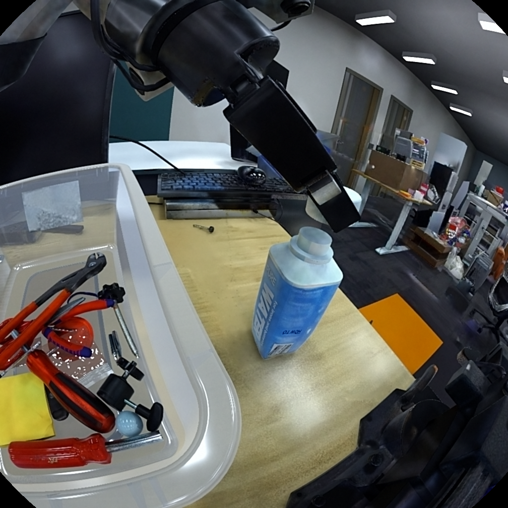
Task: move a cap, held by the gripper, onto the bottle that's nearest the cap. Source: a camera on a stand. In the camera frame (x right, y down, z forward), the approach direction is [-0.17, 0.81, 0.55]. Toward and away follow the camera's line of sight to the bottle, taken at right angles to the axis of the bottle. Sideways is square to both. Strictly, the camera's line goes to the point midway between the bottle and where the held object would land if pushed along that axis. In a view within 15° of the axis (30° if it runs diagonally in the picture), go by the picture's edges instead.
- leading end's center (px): (330, 214)
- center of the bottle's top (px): (316, 235)
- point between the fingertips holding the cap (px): (343, 212)
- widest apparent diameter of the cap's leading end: 51 px
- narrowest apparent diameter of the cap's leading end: 19 px
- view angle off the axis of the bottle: 65°
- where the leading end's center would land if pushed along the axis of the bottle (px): (322, 236)

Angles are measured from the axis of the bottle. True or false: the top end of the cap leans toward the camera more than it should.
True

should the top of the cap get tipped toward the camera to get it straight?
no

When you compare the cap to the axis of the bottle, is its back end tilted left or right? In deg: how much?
5° left

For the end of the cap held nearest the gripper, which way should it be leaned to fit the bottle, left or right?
right
